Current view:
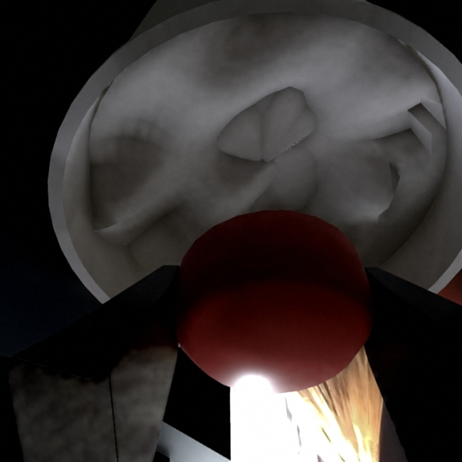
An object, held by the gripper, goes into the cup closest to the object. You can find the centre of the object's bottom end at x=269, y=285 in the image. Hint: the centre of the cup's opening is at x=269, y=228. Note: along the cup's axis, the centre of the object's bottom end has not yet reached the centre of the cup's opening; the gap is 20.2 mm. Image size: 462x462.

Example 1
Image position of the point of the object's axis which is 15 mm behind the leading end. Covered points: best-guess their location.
x=275, y=336
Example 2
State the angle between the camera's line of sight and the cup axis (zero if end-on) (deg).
39.0°
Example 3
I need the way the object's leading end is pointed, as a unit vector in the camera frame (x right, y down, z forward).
[0.00, -0.62, 0.78]
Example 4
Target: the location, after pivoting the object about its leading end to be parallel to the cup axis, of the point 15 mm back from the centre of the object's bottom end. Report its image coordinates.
x=274, y=338
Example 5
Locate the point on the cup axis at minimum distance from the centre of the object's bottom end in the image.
x=275, y=284
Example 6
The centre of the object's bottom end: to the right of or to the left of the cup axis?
left
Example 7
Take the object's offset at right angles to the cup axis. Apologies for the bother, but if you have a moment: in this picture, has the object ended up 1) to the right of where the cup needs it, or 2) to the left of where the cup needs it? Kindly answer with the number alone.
2
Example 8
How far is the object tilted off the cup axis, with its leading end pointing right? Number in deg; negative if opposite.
-0.5
